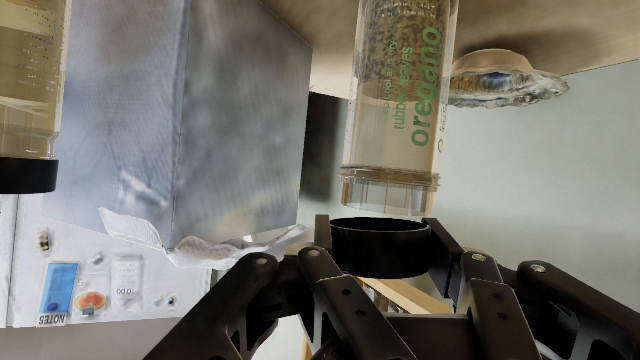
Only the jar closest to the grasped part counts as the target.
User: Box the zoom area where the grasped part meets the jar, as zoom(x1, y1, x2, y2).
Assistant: zoom(320, 140, 510, 330)
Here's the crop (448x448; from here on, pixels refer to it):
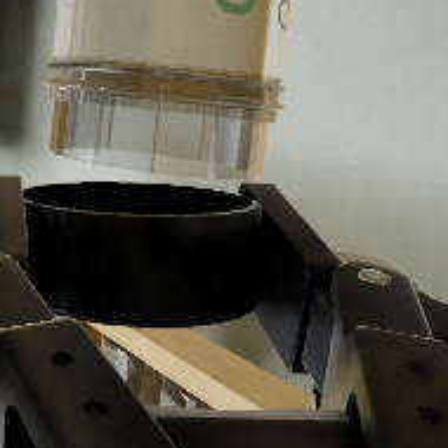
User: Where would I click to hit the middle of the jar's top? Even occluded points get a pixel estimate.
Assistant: (152, 163)
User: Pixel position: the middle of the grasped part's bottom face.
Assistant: (133, 196)
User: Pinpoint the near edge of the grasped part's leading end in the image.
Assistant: (129, 215)
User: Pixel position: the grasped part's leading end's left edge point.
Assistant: (13, 191)
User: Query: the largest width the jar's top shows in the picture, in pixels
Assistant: 213 px
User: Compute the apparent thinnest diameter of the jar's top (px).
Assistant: 18 px
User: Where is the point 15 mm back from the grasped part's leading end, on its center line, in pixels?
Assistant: (132, 268)
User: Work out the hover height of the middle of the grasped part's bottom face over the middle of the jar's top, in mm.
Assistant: 7 mm
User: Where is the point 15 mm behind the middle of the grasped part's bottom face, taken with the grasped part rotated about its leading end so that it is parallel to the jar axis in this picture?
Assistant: (125, 268)
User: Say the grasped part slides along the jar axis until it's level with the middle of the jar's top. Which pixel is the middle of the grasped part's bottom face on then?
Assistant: (137, 162)
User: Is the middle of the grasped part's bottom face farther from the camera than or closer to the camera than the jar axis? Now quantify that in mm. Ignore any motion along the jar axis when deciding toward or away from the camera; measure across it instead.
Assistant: Hard to tell from this view: probably between 11 mm closer and 12 mm farther. I'd look again from closer, or from another side.
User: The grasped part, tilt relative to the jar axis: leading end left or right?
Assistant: left
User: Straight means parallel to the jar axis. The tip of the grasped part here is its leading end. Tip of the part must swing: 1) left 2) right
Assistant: 2
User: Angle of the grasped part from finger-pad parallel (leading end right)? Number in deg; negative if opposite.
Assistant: -1
